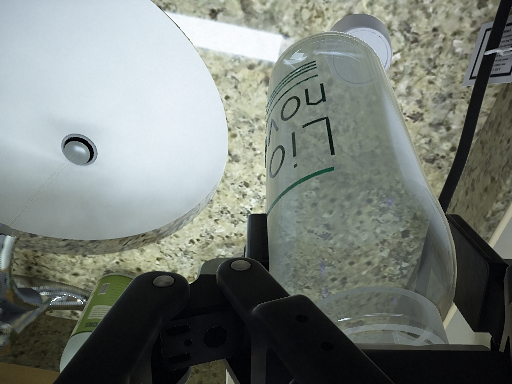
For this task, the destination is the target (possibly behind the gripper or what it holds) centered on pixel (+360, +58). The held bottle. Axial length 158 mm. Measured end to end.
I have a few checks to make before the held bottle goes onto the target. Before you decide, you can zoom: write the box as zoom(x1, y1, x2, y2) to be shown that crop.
zoom(120, 20, 430, 330)
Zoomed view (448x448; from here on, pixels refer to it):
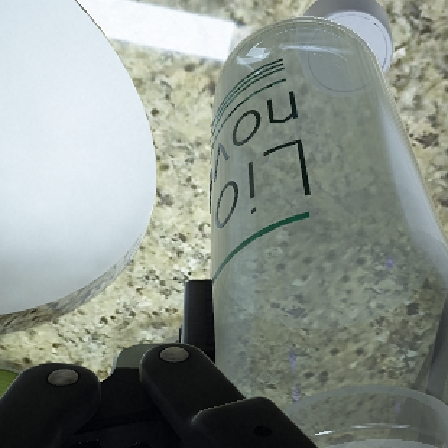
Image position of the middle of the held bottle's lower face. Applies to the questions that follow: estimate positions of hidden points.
x=297, y=91
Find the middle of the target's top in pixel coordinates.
x=347, y=55
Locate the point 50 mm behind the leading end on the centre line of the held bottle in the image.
x=313, y=184
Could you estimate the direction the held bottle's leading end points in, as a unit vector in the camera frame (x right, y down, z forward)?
[0.01, -0.69, 0.72]
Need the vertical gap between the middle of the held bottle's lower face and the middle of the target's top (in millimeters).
31.5 mm
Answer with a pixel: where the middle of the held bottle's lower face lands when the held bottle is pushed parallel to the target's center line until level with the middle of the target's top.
x=293, y=60
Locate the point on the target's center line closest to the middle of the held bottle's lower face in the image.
x=357, y=85
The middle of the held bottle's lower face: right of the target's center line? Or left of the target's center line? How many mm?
left, 19.6 mm
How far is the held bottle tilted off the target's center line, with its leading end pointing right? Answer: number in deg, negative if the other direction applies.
0
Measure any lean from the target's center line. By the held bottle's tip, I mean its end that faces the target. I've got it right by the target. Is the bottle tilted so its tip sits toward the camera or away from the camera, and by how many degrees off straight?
Tip toward the camera, 11°
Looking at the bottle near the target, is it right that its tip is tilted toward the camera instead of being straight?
Yes
